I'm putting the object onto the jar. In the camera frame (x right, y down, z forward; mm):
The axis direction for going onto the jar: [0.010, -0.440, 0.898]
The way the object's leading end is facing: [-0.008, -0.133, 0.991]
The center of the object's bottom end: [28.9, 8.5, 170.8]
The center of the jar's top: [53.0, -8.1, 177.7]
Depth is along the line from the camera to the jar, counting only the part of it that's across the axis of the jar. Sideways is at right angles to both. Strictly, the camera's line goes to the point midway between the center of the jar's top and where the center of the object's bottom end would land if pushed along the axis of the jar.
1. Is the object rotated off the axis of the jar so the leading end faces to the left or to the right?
left
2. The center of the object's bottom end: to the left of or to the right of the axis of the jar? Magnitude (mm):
left, 26.7 mm
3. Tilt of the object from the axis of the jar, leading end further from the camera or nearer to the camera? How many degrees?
further, 16°
